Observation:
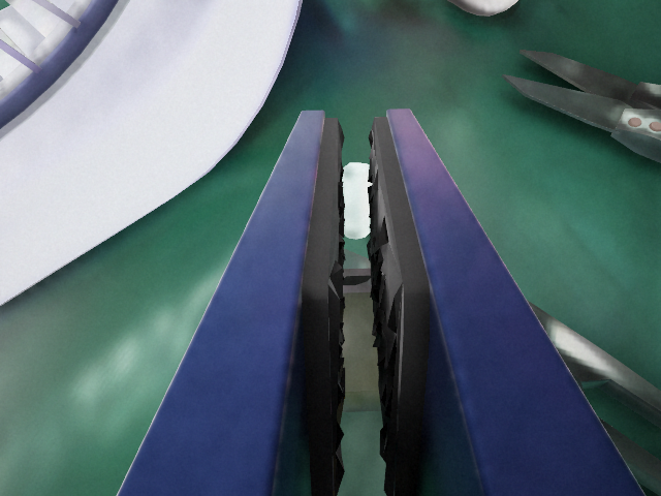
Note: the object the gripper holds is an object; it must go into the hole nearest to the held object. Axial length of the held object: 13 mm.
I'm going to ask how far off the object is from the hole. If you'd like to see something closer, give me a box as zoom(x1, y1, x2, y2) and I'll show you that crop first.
zoom(230, 120, 450, 340)
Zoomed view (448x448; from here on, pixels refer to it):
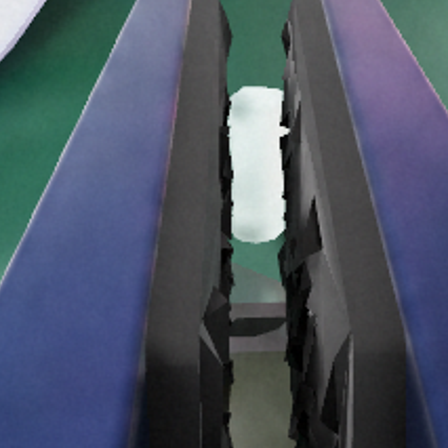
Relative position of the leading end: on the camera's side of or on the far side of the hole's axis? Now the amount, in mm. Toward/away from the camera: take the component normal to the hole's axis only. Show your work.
Leading end at [259, 238], hole at [258, 326]
Gap along the axis ≈ 9.6 mm
Pushed straight in, it lands at [260, 337]
Its miss has a component of 10.2 px towards the camera
Scale that way ≈ 5.77 px/mm
Offset = 10.2 / 5.77 = 1.8 mm
Final answer: 1.8 mm to the camera's side
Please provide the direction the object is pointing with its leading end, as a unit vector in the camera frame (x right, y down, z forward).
[0.02, 0.88, 0.47]
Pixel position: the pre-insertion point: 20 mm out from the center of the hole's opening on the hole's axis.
[257, 113]
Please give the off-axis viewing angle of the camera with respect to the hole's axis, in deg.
60
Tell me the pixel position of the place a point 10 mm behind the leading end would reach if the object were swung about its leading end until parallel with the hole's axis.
[259, 125]
